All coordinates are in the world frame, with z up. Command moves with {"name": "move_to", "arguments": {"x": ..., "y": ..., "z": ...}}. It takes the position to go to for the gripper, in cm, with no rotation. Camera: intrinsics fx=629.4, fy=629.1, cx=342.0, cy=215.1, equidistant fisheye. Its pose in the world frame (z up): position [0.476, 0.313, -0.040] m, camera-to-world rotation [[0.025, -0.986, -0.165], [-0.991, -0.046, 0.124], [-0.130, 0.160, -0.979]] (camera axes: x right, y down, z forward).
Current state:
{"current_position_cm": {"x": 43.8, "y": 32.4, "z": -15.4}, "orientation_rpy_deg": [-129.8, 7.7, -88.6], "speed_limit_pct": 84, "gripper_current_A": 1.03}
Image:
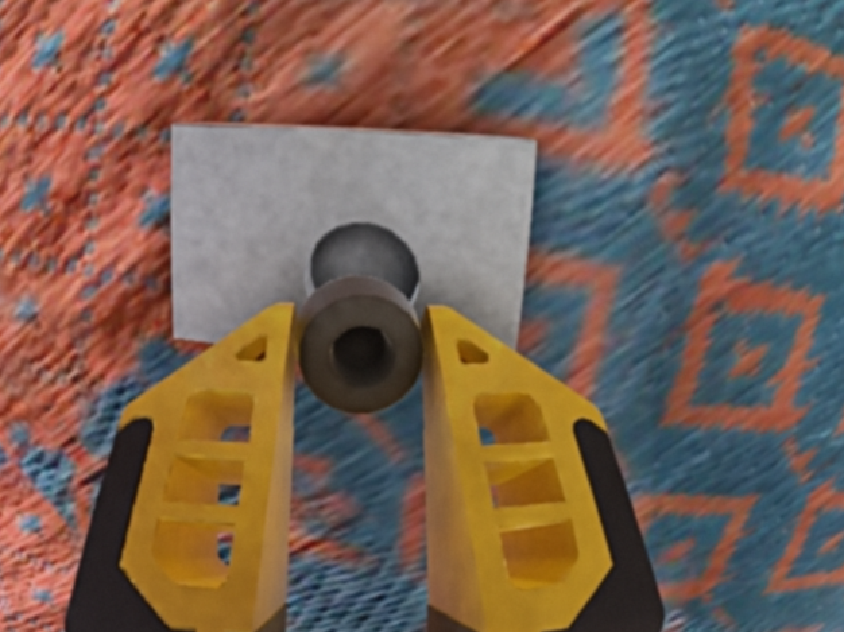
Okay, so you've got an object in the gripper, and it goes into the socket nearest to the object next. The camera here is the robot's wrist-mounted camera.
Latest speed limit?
84%
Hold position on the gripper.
{"name": "move_to", "arguments": {"x": 43.8, "y": 32.4, "z": -15.4}}
